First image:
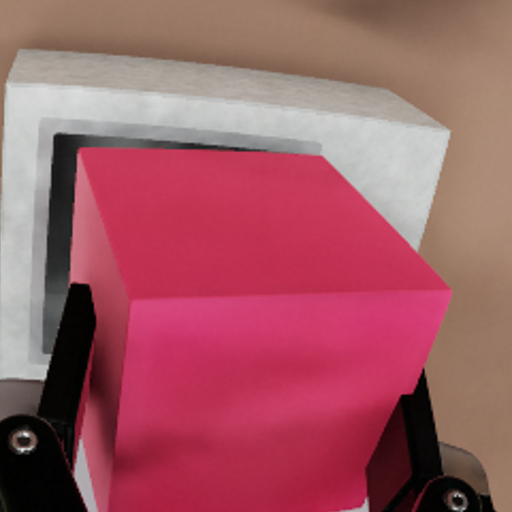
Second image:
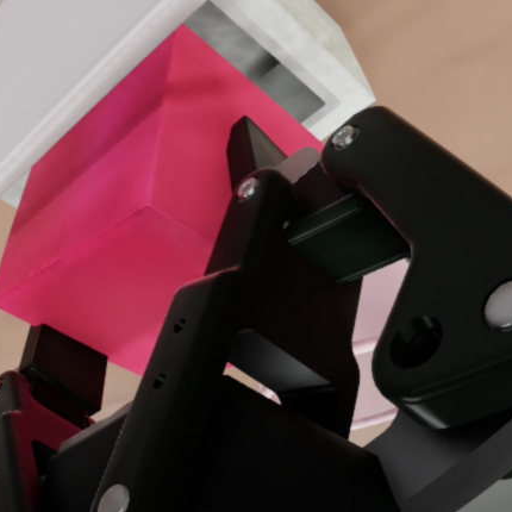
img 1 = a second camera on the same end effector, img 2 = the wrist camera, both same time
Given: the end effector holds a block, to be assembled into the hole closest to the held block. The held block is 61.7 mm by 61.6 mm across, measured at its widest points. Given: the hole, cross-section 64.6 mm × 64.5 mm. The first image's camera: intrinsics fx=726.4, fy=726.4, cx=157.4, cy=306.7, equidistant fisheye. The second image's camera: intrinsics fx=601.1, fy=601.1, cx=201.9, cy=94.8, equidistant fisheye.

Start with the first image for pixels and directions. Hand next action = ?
Tilt the block's rear end 5° left and 7° to the near side, pivoting on its leading end. Shift the block 5.2 mm left and 1.2 mm to the far side. Then guide it straight in.
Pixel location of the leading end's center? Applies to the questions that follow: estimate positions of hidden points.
(189, 260)
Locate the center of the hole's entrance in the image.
(168, 258)
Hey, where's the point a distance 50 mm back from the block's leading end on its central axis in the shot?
(252, 388)
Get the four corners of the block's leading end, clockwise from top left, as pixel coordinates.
(77, 146), (323, 154), (275, 348), (64, 359)
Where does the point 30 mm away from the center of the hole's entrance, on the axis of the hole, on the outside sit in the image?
(184, 316)
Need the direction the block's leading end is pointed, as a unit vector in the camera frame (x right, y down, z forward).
[-0.22, -0.57, 0.79]
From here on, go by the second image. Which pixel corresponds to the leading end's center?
(180, 138)
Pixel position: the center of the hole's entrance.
(182, 110)
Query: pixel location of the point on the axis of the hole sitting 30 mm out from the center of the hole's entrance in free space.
(189, 181)
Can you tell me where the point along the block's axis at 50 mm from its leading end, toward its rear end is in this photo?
(165, 278)
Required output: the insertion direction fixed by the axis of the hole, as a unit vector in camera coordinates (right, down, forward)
[-0.09, -0.61, 0.79]
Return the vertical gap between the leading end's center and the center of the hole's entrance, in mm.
6.8 mm
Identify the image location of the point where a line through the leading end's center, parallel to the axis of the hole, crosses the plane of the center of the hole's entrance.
(179, 123)
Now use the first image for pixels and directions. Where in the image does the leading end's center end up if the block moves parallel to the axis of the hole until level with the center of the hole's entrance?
(185, 248)
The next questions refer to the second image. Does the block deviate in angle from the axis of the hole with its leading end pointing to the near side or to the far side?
Near side
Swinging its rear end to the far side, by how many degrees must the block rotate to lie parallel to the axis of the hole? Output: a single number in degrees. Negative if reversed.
-2
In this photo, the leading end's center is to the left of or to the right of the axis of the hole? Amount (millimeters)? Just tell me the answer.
Left, 1.2 mm
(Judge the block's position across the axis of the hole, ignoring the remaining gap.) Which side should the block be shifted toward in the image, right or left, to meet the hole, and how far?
Right, 1.2 mm
